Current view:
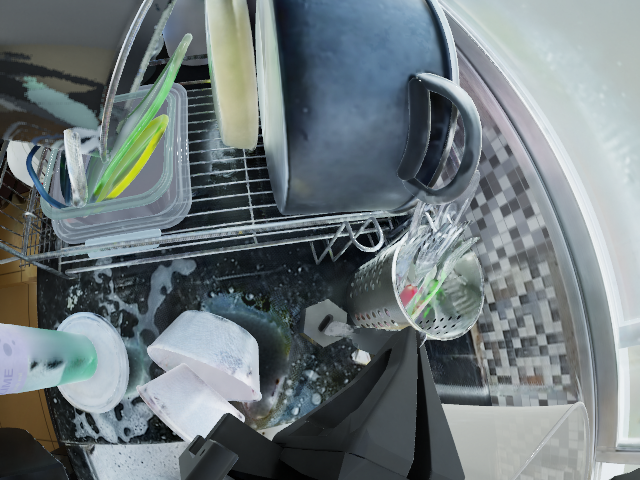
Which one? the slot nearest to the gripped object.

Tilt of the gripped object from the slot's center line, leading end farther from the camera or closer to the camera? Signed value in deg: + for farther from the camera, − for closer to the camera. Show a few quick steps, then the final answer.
Leading end at [328, 327]
50 mm back along its center line: [338, 330]
If it were straight, that would be at [343, 325]
The difference has a component of 5.1 px closer to the camera
At about 1.0 px/mm, that's 5.1 / 1.0 = 5.1 mm
Its rear end leans asin(5.1 / 50) = 6° that way, so its leading end points farther from the camera
=> 6
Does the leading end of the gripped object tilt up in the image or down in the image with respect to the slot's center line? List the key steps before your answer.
Leading end at [328, 327]
50 mm back along its center line: [338, 330]
If it were straight, that would be at [343, 325]
The difference has a component of 3.9 px down in the image
At about 1.04 px/mm, that's 3.9 / 1.04 = 3.8 mm
Its rear end leans asin(3.8 / 50) = 4° that way, so its leading end points up in the image
=> Up
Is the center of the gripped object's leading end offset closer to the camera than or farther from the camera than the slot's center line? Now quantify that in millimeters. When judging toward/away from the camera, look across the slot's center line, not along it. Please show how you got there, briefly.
Leading end at [328, 327], slot at [325, 322]
Gap along the axis ≈ 3.3 mm
Pushed straight in, it lands at [327, 327]
Its miss has a component of 1.0 px farther from the camera
Scale that way ≈ 0.85 px/mm
Offset = 1.0 / 0.85 = 1.2 mm
=> Farther, 1.2 mm
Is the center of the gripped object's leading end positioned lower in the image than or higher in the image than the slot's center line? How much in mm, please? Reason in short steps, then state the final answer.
Leading end at [328, 327], slot at [325, 322]
Gap along the axis ≈ 3.3 mm
Pushed straight in, it lands at [327, 327]
Its miss has a component of 4.8 px down in the image
Scale that way ≈ 0.87 px/mm
Offset = 4.8 / 0.87 = 5.5 mm
=> Lower, 5.5 mm
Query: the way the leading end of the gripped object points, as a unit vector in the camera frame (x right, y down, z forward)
[-0.16, 0.25, 0.95]
